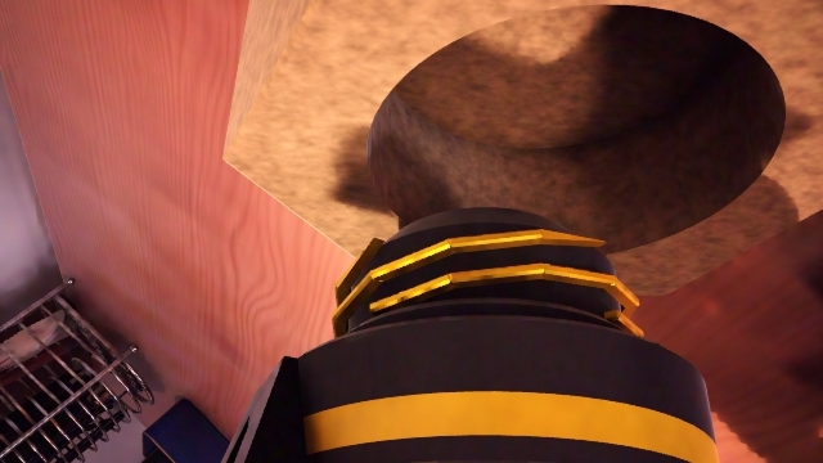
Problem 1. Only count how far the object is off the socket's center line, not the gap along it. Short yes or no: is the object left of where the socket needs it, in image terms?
Yes

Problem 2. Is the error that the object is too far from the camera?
Yes

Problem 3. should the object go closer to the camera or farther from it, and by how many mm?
closer to the camera, 9.6 mm
